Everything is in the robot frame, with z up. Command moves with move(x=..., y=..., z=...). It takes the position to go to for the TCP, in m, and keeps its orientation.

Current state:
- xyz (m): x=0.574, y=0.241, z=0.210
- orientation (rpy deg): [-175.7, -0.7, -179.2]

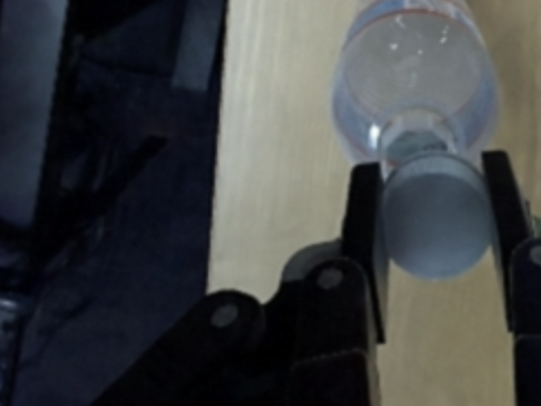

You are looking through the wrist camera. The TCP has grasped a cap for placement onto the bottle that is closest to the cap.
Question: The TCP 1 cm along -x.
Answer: move(x=0.564, y=0.241, z=0.210)
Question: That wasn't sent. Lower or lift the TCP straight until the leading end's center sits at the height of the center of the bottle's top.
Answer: move(x=0.574, y=0.241, z=0.184)
